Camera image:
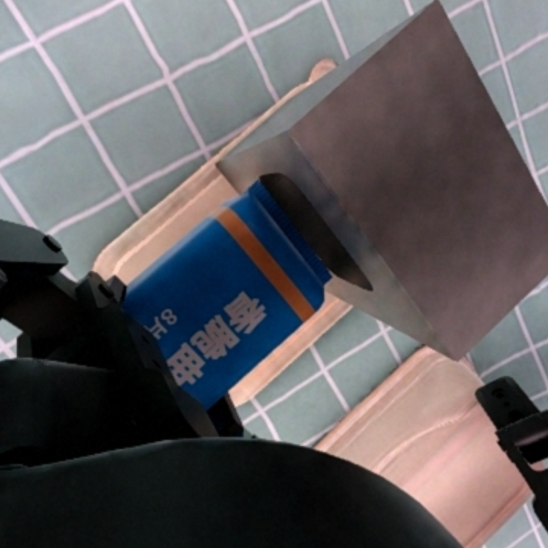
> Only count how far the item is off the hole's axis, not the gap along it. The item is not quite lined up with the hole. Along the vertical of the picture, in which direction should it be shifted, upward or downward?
Downward
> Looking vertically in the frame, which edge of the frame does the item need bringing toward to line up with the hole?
The bottom edge
